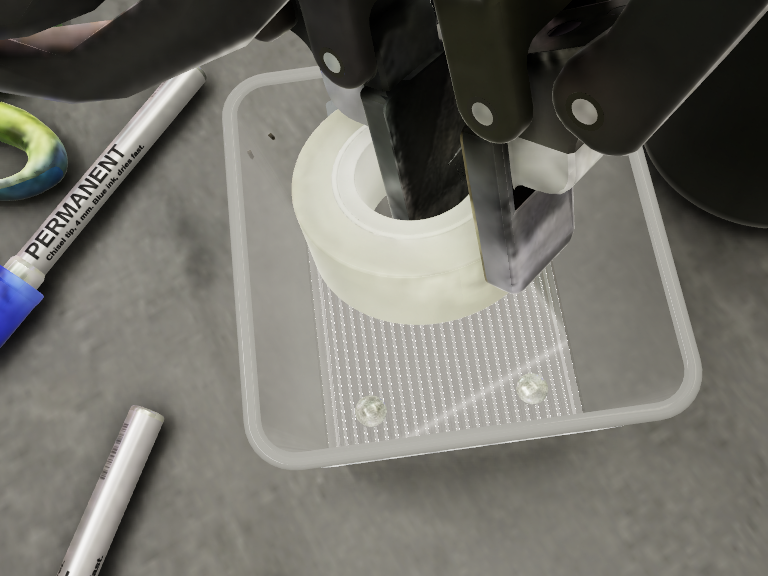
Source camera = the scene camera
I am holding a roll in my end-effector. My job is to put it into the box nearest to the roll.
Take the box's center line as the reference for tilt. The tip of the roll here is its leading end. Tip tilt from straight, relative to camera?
12° toward the camera.
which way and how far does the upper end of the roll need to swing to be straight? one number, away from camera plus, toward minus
-12°
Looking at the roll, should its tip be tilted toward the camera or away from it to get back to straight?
away
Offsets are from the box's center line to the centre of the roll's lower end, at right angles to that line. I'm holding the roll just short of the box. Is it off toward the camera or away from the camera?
It's off toward the camera.
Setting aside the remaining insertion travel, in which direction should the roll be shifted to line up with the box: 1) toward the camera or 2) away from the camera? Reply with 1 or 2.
2
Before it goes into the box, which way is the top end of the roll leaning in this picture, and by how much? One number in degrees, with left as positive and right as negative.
7°
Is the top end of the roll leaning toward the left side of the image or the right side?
Left side
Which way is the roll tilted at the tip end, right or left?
Right
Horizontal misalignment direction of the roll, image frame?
left
